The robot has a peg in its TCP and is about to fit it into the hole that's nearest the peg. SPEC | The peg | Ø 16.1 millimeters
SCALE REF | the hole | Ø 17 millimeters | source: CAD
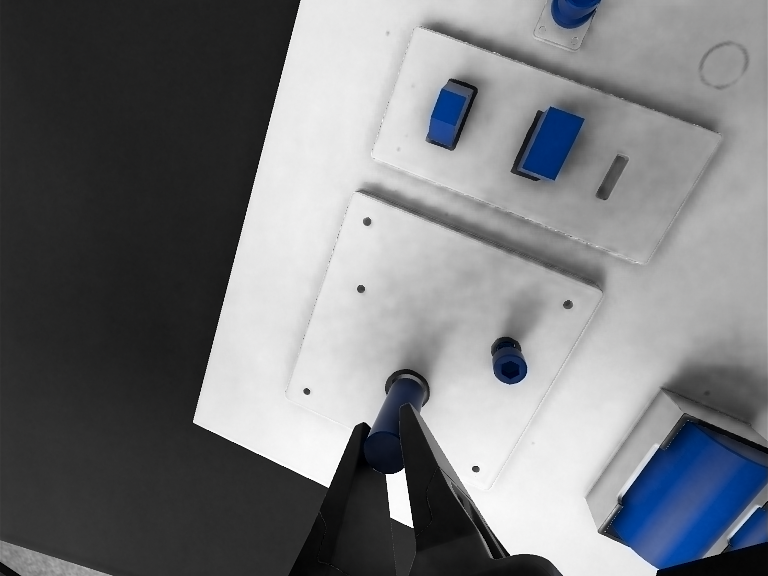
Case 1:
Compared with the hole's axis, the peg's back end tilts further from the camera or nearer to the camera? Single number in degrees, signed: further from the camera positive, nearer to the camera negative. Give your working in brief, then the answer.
Leading end at [407, 393]
30 mm back along its center line: [395, 425]
If it were straight, that would be at [396, 432]
The difference has a component of 5.7 px nearer to the camera
At about 2.18 px/mm, that's 5.7 / 2.18 = 2.6 mm
Its back end leans asin(2.6 / 30) = 5° that way, so its leading end points further from the camera
So: -5
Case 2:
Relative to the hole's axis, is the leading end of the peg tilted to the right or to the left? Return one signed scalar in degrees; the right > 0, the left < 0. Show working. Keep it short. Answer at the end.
Leading end at [407, 393]
30 mm back along its center line: [395, 425]
If it were straight, that would be at [396, 432]
The difference has a component of 2.5 px to the left
At about 2.57 px/mm, that's 2.5 / 2.57 = 1.0 mm
Its back end leans asin(1.0 / 30) = 2° that way, so its leading end points to the right
So: +2
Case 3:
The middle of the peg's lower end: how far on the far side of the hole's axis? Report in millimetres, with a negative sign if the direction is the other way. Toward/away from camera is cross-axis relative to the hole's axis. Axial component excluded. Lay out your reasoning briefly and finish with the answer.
Leading end at [407, 393], hole at [407, 390]
Gap along the axis ≈ 2.5 mm
Pushed straight in, it lands at [407, 391]
Its miss has a component of 0.4 px further from the camera
Scale that way ≈ 1.88 px/mm
Offset = 0.4 / 1.88 = 0.2 mm
So: +0.2
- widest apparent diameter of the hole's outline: 37 px
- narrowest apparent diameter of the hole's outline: 32 px
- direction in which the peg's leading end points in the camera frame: [0.21, -0.16, 0.97]
